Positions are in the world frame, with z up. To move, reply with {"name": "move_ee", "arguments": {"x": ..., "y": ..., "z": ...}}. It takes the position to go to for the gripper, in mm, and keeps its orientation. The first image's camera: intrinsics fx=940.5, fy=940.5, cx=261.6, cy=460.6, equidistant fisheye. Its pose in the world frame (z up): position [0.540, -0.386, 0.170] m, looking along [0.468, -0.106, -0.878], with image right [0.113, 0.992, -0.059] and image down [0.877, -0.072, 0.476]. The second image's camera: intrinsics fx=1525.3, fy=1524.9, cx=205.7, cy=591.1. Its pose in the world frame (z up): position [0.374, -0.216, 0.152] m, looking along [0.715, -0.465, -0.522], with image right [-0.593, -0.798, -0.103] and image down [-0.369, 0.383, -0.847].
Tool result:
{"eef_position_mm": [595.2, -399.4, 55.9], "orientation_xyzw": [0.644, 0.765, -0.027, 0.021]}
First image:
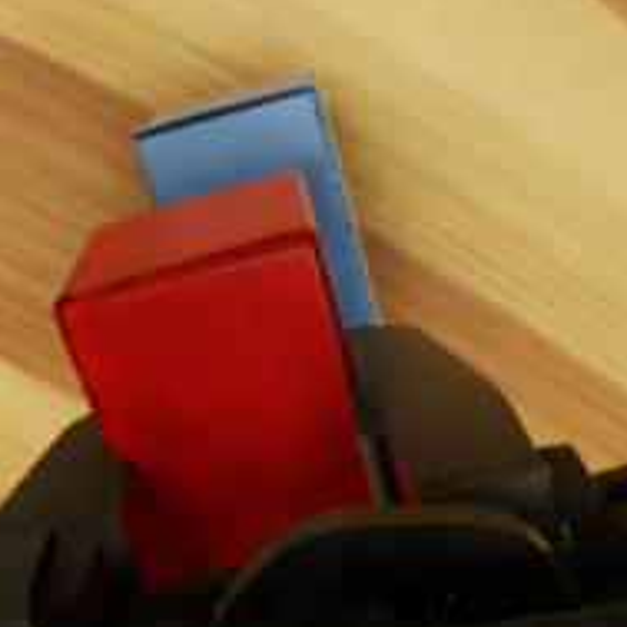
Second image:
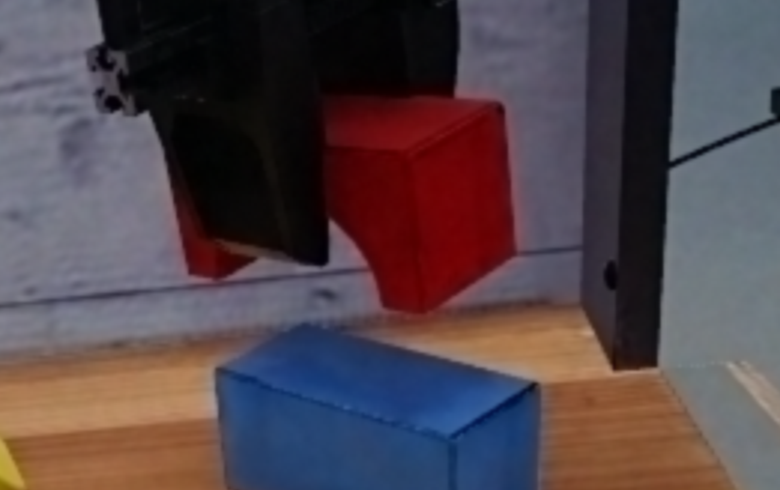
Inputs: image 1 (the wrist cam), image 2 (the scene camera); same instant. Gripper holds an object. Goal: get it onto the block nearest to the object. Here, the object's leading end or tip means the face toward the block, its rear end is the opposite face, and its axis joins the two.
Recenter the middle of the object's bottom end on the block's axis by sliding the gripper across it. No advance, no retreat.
{"name": "move_ee", "arguments": {"x": 586.3, "y": -396.7, "z": 55.9}}
